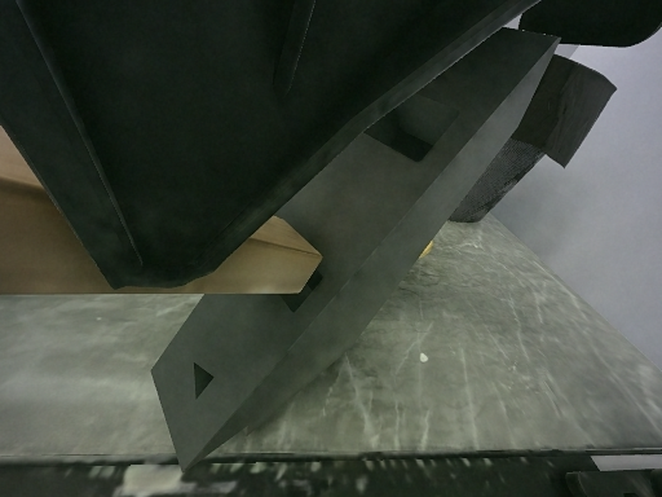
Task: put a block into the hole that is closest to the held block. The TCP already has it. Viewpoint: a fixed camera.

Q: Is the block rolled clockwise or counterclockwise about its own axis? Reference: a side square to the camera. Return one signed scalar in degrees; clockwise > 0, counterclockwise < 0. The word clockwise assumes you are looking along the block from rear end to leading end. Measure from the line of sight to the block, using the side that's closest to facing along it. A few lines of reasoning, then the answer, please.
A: Across its leading end, its midline runs from (281, 271) to (302, 236)
Square to the camera, that would run from (287, 275) to (296, 233)
So it's rolled about 27° clockwise
So: 27
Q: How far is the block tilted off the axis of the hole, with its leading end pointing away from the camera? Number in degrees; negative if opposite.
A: -7
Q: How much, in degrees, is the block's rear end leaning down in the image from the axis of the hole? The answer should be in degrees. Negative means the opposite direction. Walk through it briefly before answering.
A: Leading end at (291, 254)
50 mm back along its center line: (82, 210)
If it were straight, that would be at (91, 213)
The difference has a component of 3.1 px up in the image
At about 6.25 px/mm, that's 3.1 / 6.25 = 0.5 mm
Its rear end leans asin(0.5 / 50) = 1° that way, so its leading end points down in the image
So: -1
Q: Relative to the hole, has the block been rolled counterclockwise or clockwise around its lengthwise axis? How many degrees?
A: counterclockwise, 4°
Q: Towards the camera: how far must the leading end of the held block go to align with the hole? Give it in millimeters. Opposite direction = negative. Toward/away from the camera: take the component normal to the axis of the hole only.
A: -4.3
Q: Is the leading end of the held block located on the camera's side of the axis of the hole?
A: yes
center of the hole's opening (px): (286, 269)
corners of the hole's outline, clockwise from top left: (280, 229), (323, 277), (293, 313), (256, 263)
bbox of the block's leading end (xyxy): [265, 219, 325, 294]
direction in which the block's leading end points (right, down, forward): [0.55, 0.17, 0.82]
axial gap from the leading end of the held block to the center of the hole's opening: 4.1 mm
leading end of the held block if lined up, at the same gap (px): (279, 269)
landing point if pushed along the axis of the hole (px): (298, 255)
